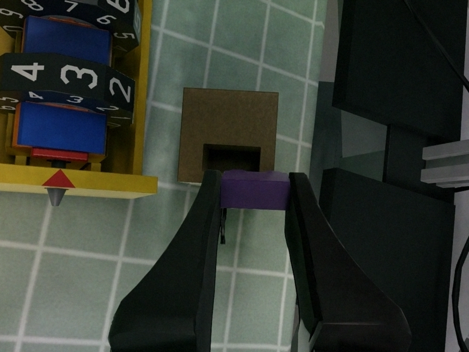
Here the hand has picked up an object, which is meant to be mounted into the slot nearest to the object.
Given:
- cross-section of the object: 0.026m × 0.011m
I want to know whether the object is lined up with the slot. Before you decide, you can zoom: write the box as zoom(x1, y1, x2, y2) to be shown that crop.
zoom(150, 100, 330, 280)
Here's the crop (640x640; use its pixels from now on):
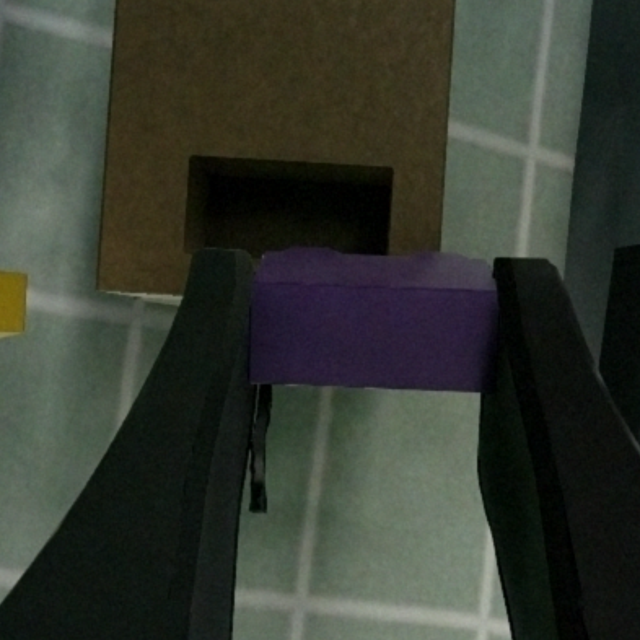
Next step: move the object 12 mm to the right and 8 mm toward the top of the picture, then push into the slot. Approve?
No. That move goes the wrong way. Swing the object's back end 12° toward the top of the picture, pivoting on its leading end. Move the object 12 mm to the left and 8 mm toward the top of the picture. Then slide it straight in.
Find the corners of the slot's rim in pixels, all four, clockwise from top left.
[189, 154], [393, 167], [387, 266], [182, 254]
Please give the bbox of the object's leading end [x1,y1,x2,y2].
[285, 245, 464, 281]
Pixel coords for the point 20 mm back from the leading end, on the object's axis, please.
[373, 290]
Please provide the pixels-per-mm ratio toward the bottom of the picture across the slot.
7.0
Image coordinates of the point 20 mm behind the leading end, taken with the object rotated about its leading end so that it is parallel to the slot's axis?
[375, 256]
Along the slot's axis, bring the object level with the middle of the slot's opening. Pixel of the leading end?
[373, 266]
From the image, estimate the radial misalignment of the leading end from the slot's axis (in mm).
15
